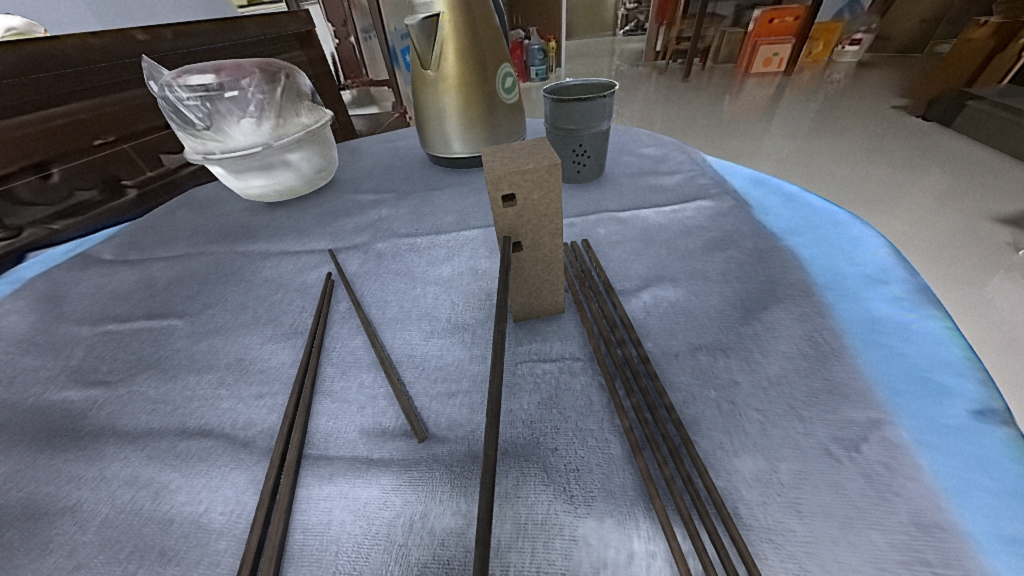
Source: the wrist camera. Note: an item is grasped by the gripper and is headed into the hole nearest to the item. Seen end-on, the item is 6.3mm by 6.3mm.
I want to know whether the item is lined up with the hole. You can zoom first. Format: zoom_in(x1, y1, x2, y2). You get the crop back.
zoom_in(460, 190, 560, 290)
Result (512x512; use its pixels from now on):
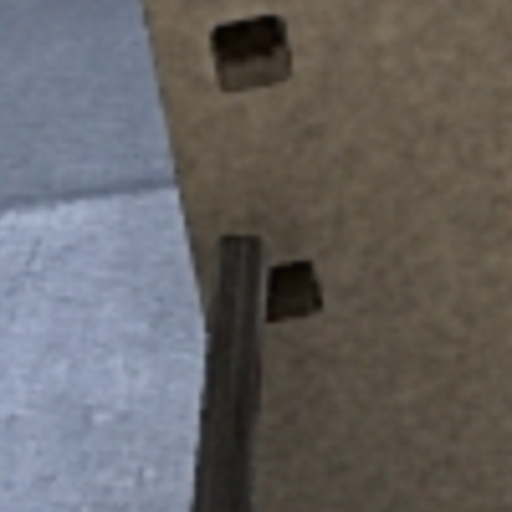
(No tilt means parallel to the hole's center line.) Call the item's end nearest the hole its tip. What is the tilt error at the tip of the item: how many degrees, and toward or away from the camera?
11° toward the camera
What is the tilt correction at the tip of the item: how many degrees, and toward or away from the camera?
11° away from the camera
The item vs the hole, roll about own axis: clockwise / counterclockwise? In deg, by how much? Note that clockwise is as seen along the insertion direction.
Unclear from this view: somewhere between 23° clockwise and 5° counterclockwise. I'd look again from closer, or from another side.
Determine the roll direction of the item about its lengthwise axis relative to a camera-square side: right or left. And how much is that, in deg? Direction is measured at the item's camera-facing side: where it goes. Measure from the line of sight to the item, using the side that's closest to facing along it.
Can't tell exactly from this view: somewhere between 12° left and 17° right. A closer look or another angle would help.
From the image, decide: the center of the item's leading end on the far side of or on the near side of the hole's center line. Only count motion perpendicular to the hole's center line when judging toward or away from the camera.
Near side
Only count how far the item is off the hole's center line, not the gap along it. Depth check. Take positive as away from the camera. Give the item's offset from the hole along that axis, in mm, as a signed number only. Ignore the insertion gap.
-10.0
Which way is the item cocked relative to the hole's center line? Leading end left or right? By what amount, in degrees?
Right, 13°
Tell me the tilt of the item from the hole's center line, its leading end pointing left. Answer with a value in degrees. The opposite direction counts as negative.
-13
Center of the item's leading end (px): (243, 246)
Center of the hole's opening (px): (286, 292)
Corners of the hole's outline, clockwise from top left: (248, 270), (316, 257), (324, 313), (257, 325)
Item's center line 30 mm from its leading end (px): (226, 457)
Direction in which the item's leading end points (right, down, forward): [0.05, -0.83, 0.56]
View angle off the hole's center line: 36°
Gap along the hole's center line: 3.1 mm
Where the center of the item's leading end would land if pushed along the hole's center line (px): (239, 231)
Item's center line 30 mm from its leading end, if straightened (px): (278, 409)
